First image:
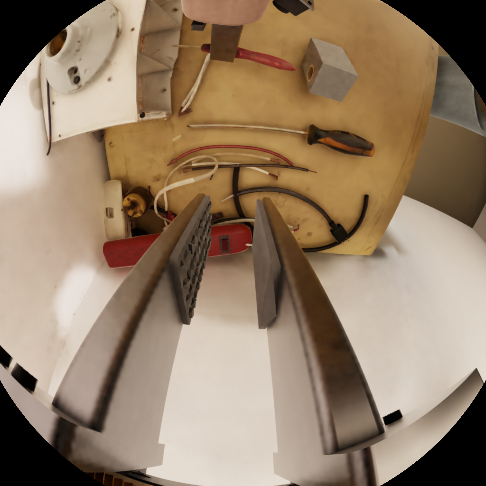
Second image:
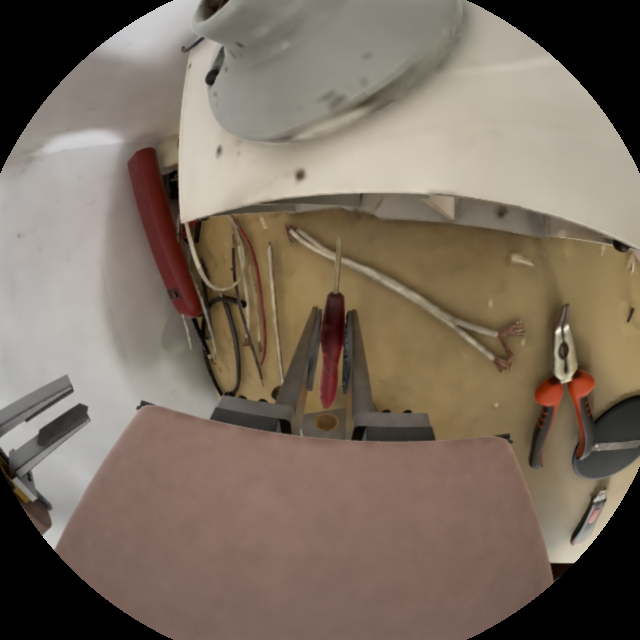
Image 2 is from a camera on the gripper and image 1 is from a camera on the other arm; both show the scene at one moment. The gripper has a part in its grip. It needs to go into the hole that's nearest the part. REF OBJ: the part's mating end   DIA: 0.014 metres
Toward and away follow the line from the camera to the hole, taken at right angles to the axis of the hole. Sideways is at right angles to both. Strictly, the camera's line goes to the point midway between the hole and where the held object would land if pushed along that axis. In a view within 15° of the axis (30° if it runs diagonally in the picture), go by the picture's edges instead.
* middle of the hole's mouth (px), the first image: x=310, y=73
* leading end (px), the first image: x=295, y=69
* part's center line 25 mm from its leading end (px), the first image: x=275, y=62
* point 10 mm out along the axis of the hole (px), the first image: x=302, y=71
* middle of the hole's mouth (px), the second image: x=326, y=422
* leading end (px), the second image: x=326, y=407
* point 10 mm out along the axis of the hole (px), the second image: x=326, y=414
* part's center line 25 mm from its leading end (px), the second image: x=327, y=389
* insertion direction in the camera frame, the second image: [0.03, 0.92, 0.38]
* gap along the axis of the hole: 18.3 mm
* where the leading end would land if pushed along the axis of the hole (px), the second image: x=326, y=421
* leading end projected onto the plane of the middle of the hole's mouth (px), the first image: x=310, y=73
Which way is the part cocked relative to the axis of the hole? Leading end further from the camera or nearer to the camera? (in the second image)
further
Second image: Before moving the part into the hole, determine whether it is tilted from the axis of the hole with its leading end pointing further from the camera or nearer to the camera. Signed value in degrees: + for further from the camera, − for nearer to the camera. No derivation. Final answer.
+10
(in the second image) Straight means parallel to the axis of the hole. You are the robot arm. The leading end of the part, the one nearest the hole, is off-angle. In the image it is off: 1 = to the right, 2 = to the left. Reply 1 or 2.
2
